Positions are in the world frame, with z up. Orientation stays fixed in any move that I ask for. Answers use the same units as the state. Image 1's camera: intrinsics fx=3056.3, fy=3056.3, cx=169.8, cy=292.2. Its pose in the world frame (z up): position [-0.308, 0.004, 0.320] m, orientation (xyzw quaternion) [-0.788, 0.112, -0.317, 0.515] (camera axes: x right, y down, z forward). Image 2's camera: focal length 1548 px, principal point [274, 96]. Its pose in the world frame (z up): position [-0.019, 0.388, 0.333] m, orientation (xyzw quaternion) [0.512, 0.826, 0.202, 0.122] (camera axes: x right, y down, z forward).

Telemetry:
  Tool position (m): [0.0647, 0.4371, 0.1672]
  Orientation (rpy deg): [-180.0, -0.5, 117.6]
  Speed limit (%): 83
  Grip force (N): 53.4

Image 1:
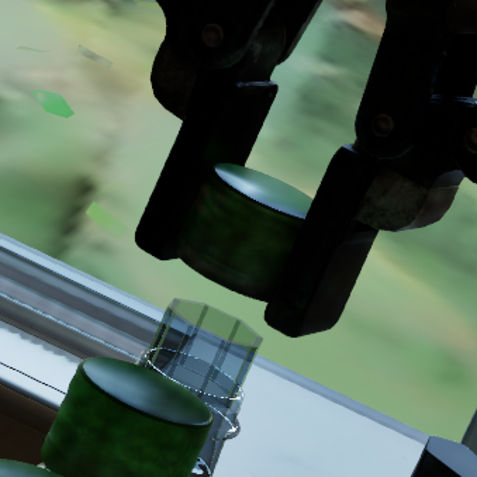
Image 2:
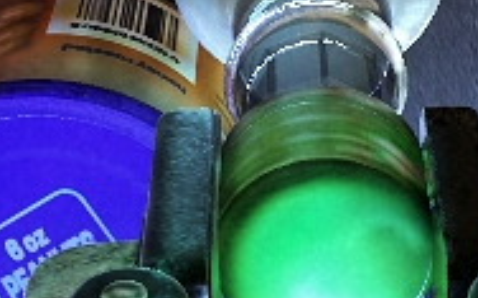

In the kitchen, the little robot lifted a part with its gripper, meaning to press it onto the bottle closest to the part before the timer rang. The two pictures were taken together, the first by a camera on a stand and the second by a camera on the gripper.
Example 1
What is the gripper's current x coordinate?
0.0647
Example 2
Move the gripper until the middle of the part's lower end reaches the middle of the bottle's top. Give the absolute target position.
[0.0664, 0.4383, 0.1561]
